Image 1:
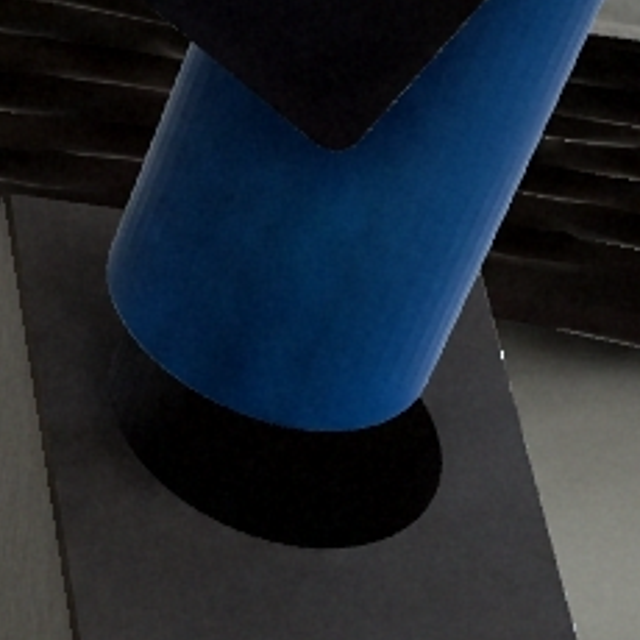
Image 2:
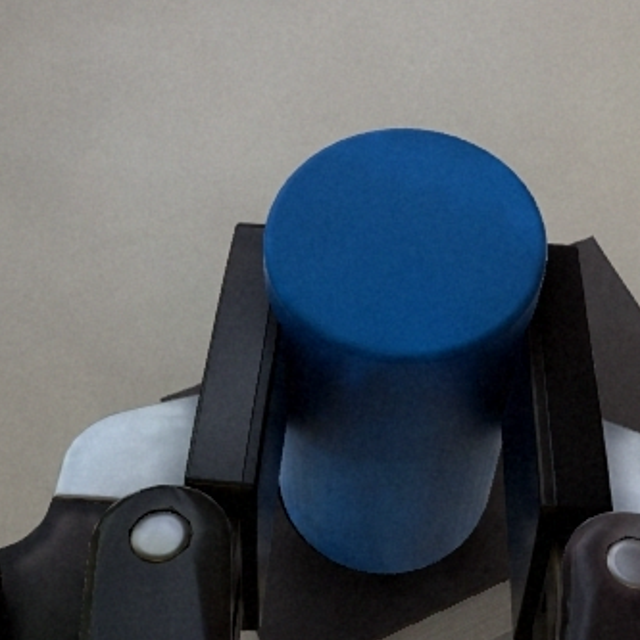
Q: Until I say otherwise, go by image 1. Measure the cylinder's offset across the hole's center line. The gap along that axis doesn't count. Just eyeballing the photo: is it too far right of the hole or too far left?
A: It's too far left.
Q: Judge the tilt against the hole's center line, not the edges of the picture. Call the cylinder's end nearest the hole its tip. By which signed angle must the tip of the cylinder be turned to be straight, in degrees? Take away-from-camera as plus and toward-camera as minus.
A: +4°
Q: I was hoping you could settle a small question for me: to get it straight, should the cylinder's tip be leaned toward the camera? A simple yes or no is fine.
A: No
